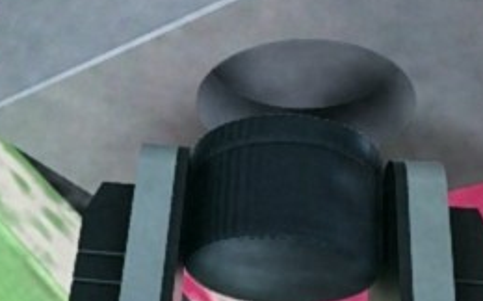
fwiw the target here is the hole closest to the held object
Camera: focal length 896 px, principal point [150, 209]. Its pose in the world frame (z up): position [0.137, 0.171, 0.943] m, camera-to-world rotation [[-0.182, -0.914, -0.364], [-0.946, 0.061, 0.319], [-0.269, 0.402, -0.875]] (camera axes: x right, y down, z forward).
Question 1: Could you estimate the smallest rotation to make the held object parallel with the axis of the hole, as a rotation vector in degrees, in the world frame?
[1, 3, 1]
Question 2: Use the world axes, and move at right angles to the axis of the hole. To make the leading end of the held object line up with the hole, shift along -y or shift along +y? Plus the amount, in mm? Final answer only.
-y, 2.8 mm
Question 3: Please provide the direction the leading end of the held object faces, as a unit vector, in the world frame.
[0.66, -0.02, -0.75]
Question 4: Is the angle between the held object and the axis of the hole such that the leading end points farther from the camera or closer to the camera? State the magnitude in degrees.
Closer, 3°
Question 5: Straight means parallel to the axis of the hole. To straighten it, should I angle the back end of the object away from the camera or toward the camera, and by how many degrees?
Toward the camera, 3 degrees
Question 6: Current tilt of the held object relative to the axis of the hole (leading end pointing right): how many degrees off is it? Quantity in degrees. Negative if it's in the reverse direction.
0
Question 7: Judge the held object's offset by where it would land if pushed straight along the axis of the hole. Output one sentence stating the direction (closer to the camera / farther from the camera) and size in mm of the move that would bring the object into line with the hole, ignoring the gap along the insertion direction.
Move it 2.1 mm closer to the camera.
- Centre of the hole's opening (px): [303, 107]
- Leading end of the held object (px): [285, 161]
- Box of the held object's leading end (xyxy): [190, 111, 384, 203]
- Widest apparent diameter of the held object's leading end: 194 px
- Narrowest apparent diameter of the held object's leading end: 91 px
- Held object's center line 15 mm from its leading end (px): [281, 255]
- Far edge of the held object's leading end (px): [285, 203]
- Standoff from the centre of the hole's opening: 8.1 mm
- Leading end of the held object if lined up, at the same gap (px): [302, 154]
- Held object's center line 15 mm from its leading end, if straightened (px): [282, 253]
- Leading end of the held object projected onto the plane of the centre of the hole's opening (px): [287, 115]
